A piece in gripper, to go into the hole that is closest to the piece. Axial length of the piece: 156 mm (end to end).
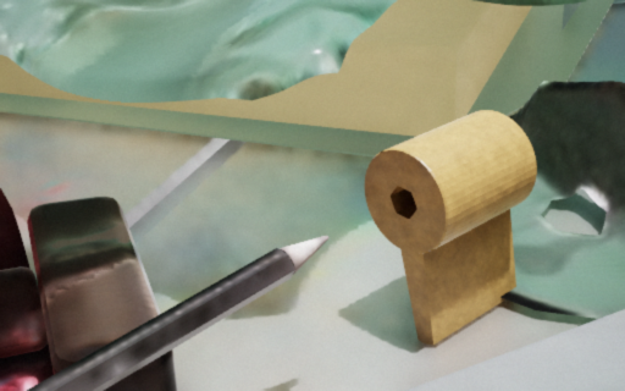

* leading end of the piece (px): (327, 237)
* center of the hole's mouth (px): (403, 202)
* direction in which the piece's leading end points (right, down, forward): [0.75, -0.41, 0.52]
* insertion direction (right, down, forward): [0.73, -0.32, 0.60]
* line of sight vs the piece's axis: 59°
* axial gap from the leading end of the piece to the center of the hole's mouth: 26.4 mm
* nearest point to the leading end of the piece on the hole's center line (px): (324, 240)
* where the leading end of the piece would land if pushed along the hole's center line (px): (406, 199)
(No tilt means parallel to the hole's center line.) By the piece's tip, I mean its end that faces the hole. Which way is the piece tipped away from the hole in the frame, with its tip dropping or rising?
rising
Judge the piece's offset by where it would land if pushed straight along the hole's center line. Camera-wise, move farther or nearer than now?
Farther
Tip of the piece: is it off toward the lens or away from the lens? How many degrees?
Toward the lens, 6°
